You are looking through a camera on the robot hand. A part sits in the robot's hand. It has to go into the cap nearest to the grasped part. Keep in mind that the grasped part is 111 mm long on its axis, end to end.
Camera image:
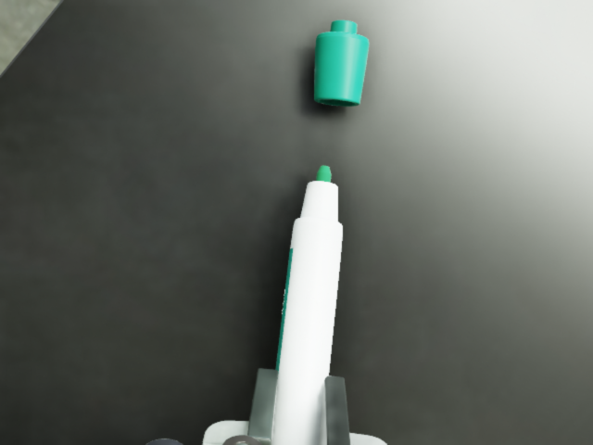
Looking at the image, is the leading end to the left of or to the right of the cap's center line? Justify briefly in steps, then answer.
Leading end at (324, 166), cap at (336, 102)
Gap along the axis ≈ 23.4 mm
Pushed straight in, it lands at (332, 101)
Its miss has a component of 4.5 px left
Scale that way ≈ 2.79 px/mm
Offset = 4.5 / 2.79 = 1.6 mm
So: Left

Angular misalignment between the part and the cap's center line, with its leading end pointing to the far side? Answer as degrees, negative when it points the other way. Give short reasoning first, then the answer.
If it were straight, the part would be seen about 88° from end-on
It's seen about 72° from end-on
Its rear end leans 88 - 72 = 16° to the near side, so its leading end points to the far side
So: 16
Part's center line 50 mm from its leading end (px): (309, 305)
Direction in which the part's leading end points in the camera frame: [0.12, -0.97, 0.21]
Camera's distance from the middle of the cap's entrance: 22.9 cm
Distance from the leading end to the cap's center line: 3.5 mm
